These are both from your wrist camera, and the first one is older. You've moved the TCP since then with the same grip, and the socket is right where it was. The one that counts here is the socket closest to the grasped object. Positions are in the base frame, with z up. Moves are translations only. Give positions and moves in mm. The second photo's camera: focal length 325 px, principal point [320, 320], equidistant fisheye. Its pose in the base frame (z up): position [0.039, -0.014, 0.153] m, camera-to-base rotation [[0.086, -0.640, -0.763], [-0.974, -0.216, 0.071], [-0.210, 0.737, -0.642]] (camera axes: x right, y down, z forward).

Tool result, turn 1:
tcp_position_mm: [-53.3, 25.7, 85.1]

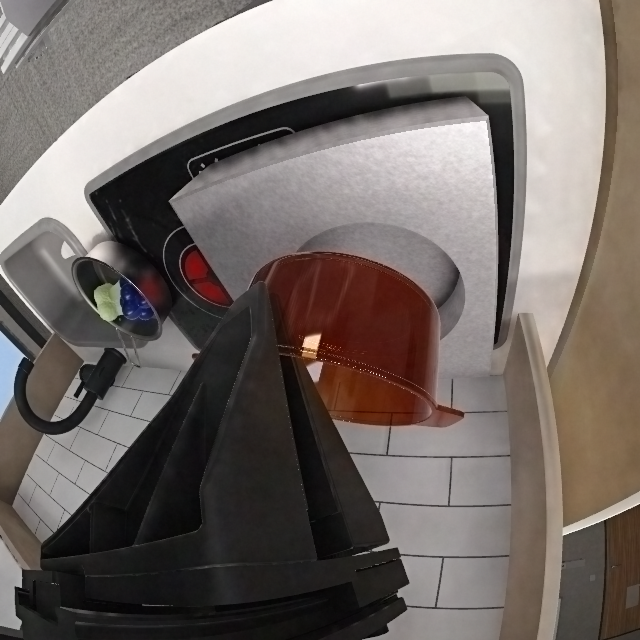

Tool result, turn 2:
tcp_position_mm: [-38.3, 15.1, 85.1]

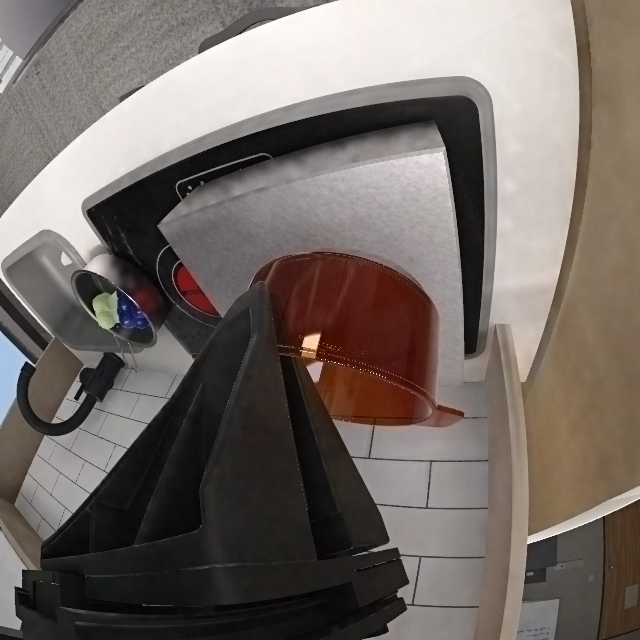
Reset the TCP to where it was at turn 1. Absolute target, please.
[-53.3, 25.7, 85.1]
